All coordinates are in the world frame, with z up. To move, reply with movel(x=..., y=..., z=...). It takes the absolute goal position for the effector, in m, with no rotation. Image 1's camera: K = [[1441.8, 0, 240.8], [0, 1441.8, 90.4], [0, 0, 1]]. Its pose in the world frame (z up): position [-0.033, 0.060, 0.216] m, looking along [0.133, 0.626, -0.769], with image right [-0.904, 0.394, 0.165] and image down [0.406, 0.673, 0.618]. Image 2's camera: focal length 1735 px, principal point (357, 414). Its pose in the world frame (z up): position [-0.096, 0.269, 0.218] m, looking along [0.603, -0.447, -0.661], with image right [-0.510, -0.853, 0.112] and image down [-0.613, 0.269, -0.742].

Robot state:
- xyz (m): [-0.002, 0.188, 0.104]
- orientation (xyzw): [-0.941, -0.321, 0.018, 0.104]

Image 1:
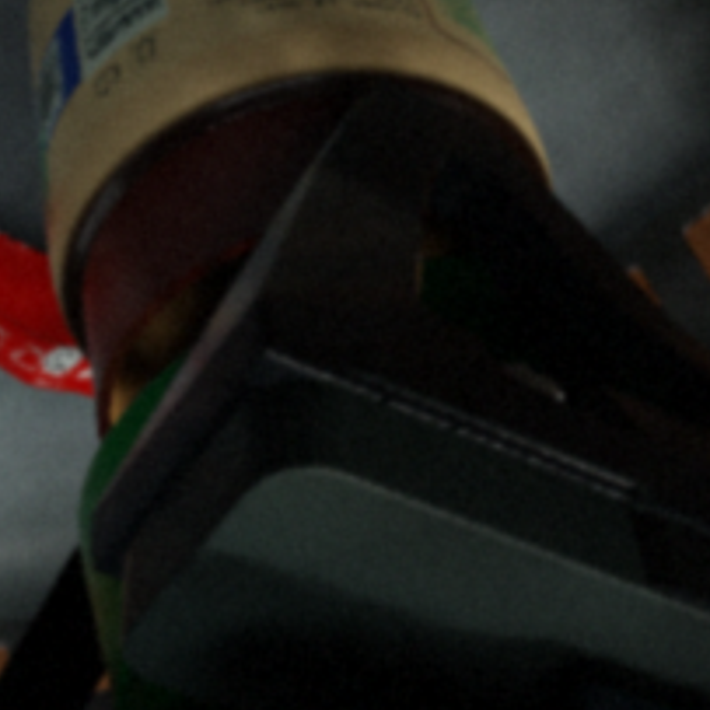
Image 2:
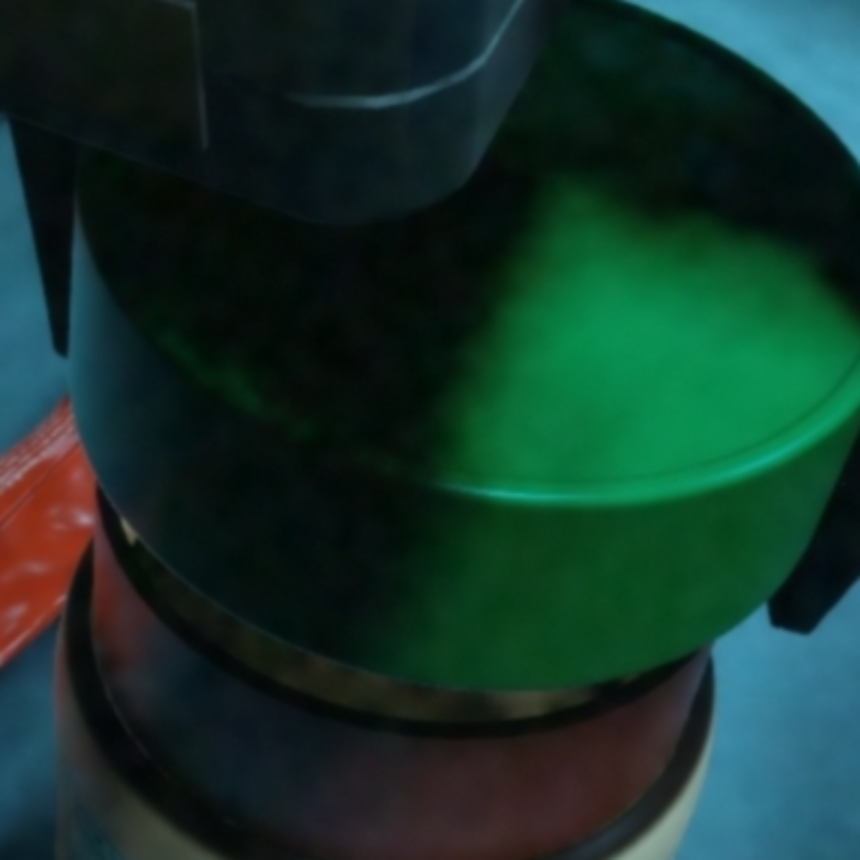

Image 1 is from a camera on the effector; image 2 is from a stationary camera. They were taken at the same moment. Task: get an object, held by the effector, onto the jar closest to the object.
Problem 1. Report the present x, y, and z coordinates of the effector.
[-0.002, 0.188, 0.104]
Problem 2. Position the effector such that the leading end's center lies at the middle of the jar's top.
movel(x=-0.002, y=0.189, z=0.092)
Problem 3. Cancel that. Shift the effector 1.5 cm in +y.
movel(x=-0.002, y=0.203, z=0.104)
